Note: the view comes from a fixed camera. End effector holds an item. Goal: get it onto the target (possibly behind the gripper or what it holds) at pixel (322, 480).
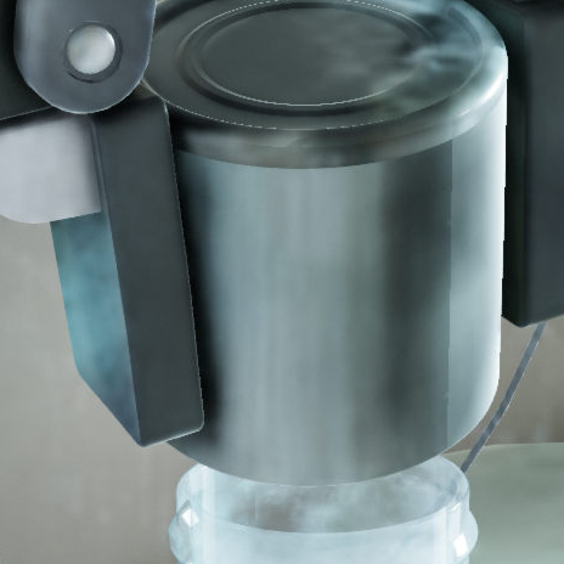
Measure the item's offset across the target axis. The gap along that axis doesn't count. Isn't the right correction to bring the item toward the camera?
Yes

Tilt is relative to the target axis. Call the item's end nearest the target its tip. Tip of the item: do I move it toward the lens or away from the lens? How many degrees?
Toward the lens, 20.4°

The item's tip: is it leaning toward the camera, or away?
away

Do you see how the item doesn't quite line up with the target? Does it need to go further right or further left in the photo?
It needs to go further right.
